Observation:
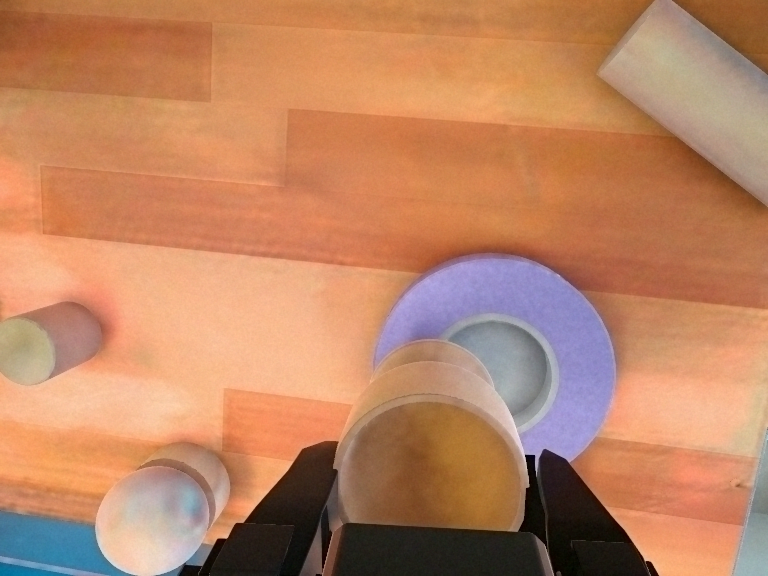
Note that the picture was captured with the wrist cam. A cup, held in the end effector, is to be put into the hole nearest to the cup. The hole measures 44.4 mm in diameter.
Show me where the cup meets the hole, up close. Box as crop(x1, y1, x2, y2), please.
crop(290, 176, 690, 576)
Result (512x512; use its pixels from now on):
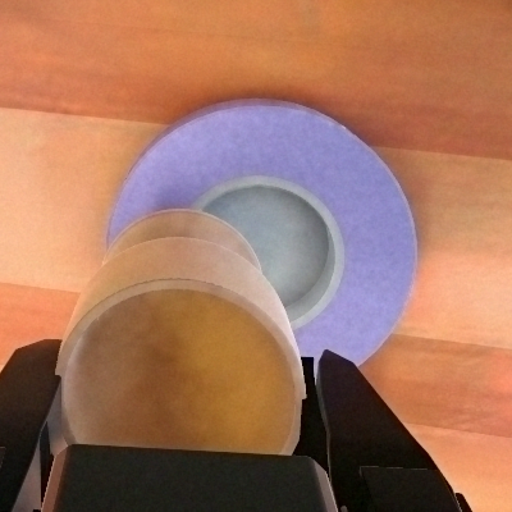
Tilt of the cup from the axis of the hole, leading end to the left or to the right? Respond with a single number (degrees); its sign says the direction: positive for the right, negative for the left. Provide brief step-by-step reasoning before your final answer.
Leading end at [180, 287]
50 mm back along its center line: [178, 384]
If it were straight, that would be at [171, 390]
The difference has a component of 7.4 px to the right
At about 5.27 px/mm, that's 7.4 / 5.27 = 1.4 mm
Its tail end leans asin(1.4 / 50) = 2° that way, so its leading end points to the left
Final answer: -2
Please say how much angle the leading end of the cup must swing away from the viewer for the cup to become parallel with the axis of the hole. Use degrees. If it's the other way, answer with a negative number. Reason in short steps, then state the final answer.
Leading end at [180, 287]
50 mm back along its center line: [178, 384]
If it were straight, that would be at [171, 390]
The difference has a component of 5.5 px toward the viewer
At about 4.85 px/mm, that's 5.5 / 4.85 = 1.1 mm
Its tail end leans asin(1.1 / 50) = 1° that way, so its leading end points away from the viewer
Final answer: -1
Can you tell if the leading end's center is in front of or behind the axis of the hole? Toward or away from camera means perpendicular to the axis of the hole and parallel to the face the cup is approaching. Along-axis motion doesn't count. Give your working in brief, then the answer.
Leading end at [180, 287], hole at [257, 258]
Gap along the axis ≈ 25.8 mm
Pushed straight in, it lands at [183, 253]
Its miss has a component of 7.0 px toward the viewer
Scale that way ≈ 3.22 px/mm
Offset = 7.0 / 3.22 = 2.2 mm
Final answer: in front
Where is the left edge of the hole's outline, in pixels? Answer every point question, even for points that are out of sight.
[181, 260]
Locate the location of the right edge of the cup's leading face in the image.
[263, 284]
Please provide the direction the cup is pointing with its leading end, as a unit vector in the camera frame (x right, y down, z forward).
[0.10, -0.16, 0.98]
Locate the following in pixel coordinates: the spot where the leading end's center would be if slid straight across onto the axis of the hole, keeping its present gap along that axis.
[264, 293]
